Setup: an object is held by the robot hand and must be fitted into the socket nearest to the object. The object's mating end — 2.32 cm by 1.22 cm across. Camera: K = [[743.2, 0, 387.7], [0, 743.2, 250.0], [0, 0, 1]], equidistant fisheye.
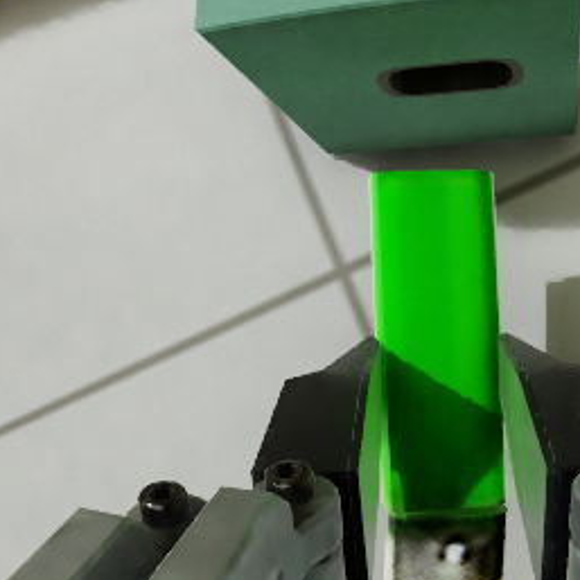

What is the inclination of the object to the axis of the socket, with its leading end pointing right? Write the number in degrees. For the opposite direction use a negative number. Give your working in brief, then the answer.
Leading end at [430, 176]
50 mm back along its center line: [439, 443]
If it were straight, that would be at [439, 447]
The difference has a component of 0.1 px left
At about 5.45 px/mm, that's 0.1 / 5.45 = 0.0 mm
Its back end leans asin(0.0 / 50) = 0° that way
Answer: 0
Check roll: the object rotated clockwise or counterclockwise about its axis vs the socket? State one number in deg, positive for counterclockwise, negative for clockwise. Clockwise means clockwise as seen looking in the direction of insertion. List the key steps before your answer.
Across its leading end, its midline runs from [369, 177] to [490, 175]
Matched to the socket, that would run from [371, 180] to [492, 172]
So it's rolled about 18° clockwise
Answer: -18
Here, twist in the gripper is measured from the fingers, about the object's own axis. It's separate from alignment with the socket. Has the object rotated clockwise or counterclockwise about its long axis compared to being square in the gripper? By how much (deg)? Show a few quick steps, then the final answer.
Across its leading end, its midline runs from [369, 177] to [490, 175]
Square in the fingers, that would run from [369, 178] to [492, 174]
So it's rolled about 8° clockwise
Answer: clockwise, 8°
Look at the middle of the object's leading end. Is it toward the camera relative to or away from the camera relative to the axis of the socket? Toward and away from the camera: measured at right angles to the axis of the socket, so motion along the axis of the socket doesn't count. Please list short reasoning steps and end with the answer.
Leading end at [430, 176], socket at [450, 78]
Gap along the axis ≈ 22.2 mm
Pushed straight in, it lands at [426, 67]
Its miss has a component of 12.4 px toward the camera
Scale that way ≈ 1.95 px/mm
Offset = 12.4 / 1.95 = 6.4 mm
Answer: toward
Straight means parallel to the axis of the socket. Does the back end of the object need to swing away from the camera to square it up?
No
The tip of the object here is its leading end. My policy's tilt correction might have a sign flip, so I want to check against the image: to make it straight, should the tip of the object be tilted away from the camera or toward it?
The tip should be tilted away from the camera.
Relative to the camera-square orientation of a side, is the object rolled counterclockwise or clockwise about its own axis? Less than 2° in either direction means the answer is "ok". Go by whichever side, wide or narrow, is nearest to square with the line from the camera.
clockwise
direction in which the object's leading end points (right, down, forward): [-0.03, -1.00, 0.07]
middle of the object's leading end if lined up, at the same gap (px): [455, 183]
